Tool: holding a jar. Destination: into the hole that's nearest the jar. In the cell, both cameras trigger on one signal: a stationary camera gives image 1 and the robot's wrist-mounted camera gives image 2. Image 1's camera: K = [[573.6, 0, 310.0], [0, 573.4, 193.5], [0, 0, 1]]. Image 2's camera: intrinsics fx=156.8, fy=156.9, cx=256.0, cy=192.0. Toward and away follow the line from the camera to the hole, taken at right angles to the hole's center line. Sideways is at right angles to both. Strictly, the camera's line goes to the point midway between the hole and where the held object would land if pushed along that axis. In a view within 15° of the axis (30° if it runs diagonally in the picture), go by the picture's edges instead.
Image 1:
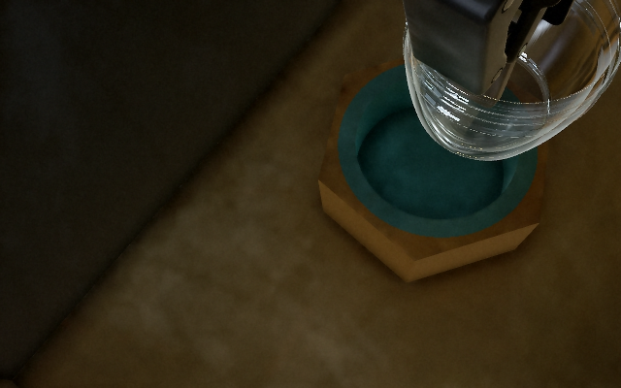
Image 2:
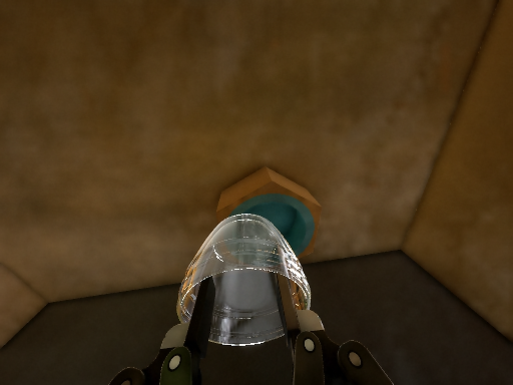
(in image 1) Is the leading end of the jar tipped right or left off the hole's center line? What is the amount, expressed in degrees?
Left, 1°
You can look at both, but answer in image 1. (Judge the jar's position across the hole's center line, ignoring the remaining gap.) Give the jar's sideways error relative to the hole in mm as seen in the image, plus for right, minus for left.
+14 mm
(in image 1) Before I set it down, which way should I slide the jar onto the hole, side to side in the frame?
Left
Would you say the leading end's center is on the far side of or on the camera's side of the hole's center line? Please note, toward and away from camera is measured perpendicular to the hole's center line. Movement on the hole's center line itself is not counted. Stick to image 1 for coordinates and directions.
Far side
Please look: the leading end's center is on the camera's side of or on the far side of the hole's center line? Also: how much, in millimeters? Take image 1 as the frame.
Far side, 22 mm
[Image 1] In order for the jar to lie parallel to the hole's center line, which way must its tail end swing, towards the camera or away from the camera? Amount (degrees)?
Towards, 2°
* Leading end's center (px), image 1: (481, 103)
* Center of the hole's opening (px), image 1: (436, 143)
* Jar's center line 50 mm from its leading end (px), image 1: (508, 39)
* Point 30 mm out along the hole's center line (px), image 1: (444, 114)
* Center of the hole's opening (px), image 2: (269, 234)
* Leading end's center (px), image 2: (246, 240)
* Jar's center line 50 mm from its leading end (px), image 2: (245, 289)
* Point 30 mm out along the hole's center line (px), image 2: (274, 256)
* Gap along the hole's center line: 12 mm
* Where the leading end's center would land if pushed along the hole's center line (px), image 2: (245, 232)
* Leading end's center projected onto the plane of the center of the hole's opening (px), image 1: (476, 115)
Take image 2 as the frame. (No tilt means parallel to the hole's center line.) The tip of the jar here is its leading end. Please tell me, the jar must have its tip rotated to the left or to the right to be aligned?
To the left.
